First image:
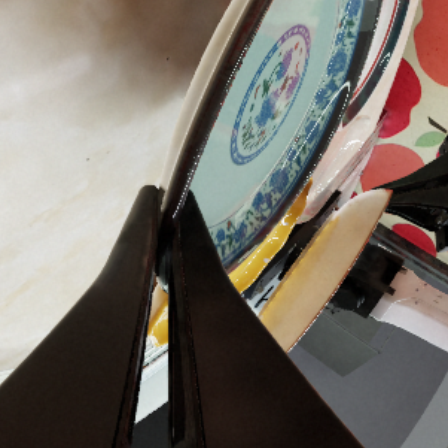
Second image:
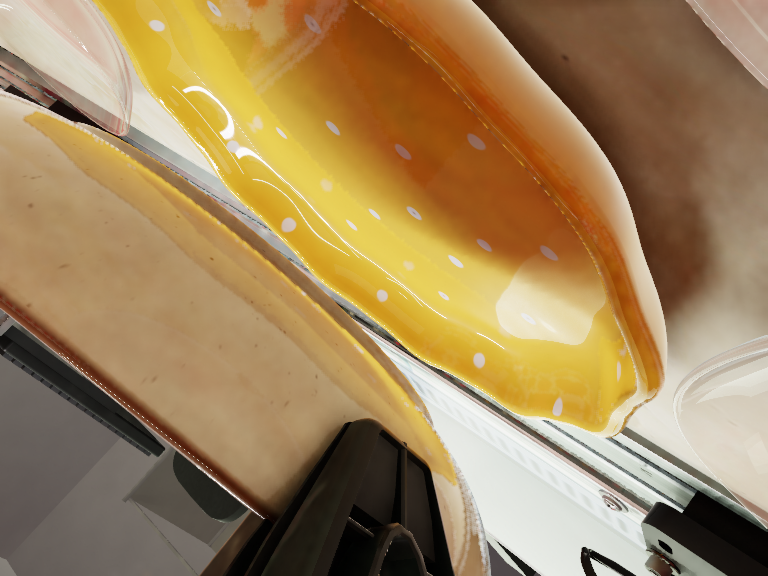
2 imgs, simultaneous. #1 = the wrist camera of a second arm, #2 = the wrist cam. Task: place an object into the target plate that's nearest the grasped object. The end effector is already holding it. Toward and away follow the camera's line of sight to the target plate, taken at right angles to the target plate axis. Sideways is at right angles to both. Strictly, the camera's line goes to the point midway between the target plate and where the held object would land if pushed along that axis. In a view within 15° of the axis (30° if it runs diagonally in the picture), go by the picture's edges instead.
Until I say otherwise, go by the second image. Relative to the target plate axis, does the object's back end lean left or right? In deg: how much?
right, 2°
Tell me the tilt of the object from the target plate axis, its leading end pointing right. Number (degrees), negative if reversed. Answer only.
-2
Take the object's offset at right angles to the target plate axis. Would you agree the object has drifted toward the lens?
Yes
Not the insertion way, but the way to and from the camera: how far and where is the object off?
30 mm too close to the camera
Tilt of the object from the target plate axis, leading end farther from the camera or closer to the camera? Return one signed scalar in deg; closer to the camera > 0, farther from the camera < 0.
-3
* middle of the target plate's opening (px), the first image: [240, 266]
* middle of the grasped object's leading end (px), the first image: [298, 267]
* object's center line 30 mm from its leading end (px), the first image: [328, 286]
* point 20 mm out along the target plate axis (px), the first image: [257, 280]
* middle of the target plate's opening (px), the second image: [342, 202]
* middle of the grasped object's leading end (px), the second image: [247, 294]
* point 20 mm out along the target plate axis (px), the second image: [294, 253]
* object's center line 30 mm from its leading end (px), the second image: [158, 396]
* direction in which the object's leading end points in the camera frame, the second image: [0.60, -0.75, 0.28]
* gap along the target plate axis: 41 mm
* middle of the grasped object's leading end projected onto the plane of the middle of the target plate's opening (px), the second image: [361, 172]
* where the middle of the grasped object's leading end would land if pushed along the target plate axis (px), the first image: [260, 239]
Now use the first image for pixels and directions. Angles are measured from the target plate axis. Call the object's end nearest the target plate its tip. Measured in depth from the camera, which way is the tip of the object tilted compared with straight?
Toward the camera
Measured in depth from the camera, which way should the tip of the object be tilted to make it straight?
Away from the camera
